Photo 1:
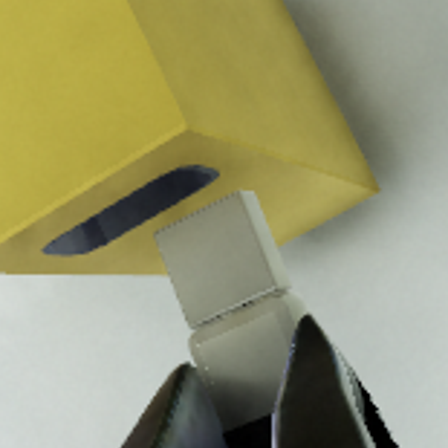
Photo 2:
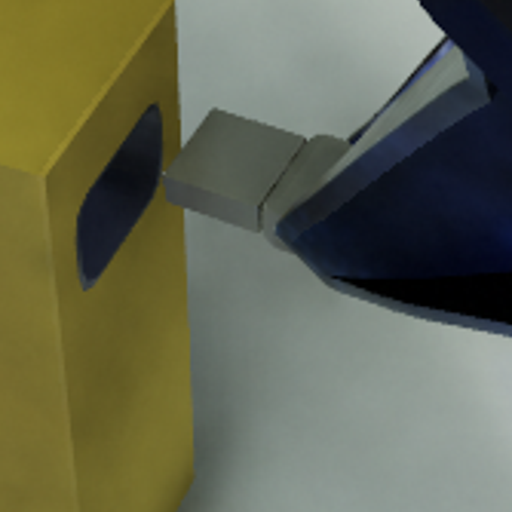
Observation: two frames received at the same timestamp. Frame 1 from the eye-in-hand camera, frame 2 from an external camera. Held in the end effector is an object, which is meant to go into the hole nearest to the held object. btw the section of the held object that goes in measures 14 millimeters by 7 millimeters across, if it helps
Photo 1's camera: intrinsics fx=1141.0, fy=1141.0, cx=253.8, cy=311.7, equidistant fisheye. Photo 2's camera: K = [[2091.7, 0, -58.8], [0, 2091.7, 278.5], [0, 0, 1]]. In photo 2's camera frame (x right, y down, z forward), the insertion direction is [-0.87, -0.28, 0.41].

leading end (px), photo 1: (202, 211)
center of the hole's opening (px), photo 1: (131, 212)
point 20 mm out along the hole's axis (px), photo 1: (203, 366)
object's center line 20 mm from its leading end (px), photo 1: (267, 375)
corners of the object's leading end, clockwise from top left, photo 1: (150, 232), (239, 188), (255, 190), (168, 233)
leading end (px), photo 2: (188, 153)
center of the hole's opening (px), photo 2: (121, 196)
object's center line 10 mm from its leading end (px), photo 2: (268, 180)
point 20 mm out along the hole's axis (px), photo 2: (288, 245)
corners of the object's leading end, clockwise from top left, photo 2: (212, 105), (214, 134), (163, 203), (160, 174)
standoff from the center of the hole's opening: 4.4 mm
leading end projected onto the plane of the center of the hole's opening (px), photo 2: (152, 143)
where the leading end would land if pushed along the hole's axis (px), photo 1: (186, 177)

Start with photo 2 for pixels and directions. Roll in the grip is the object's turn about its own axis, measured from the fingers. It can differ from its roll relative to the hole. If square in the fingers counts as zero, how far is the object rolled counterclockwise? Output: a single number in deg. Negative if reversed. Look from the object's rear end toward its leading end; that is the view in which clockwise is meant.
1

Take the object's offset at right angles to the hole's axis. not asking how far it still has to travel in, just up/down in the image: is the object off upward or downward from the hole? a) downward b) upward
b

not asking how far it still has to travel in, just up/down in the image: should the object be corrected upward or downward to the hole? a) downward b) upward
a

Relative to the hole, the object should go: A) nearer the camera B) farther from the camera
A

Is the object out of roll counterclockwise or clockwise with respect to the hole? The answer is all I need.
counterclockwise

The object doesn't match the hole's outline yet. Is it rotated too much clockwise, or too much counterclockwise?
It's rotated too much counterclockwise.

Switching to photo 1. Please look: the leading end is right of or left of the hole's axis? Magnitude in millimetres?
right, 7.5 mm

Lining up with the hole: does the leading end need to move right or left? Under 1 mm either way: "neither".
left
